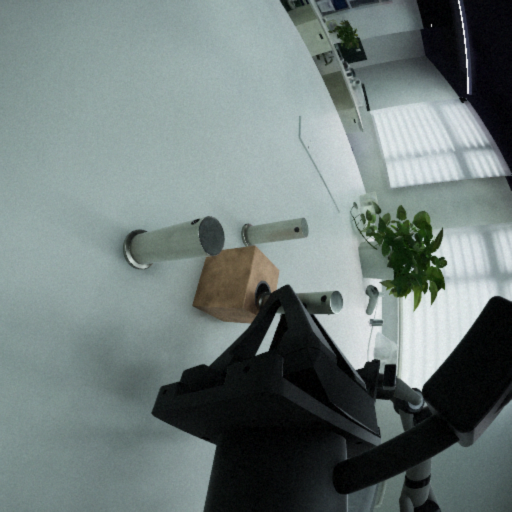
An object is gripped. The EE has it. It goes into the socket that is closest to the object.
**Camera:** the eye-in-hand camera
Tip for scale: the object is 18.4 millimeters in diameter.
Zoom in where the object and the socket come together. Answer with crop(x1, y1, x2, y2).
crop(210, 210, 360, 360)
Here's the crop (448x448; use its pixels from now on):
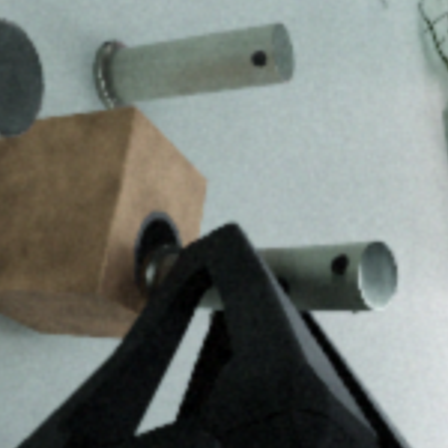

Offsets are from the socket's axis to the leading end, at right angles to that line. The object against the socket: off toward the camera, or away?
toward the camera

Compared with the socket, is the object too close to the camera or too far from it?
Too close

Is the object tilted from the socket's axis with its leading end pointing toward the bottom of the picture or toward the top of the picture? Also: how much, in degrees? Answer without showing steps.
Down, 1°

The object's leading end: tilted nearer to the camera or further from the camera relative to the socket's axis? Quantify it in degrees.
Further, 21°

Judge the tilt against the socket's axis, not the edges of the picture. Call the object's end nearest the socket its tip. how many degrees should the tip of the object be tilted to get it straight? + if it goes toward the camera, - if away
+21°

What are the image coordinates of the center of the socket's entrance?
x=159, y=260

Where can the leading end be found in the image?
x=166, y=280

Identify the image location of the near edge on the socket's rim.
x=137, y=260

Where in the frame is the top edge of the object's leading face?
x=166, y=243

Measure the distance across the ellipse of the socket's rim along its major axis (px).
84 px

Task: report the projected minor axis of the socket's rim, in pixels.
42 px

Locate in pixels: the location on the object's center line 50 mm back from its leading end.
x=326, y=277

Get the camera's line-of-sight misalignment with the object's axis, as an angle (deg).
40°

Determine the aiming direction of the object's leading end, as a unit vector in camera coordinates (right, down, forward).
[-0.61, 0.15, 0.78]

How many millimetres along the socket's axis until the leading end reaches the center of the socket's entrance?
3.5 mm

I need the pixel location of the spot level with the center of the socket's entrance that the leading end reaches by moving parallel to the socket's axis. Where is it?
x=154, y=280

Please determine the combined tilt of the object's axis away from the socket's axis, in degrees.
21°
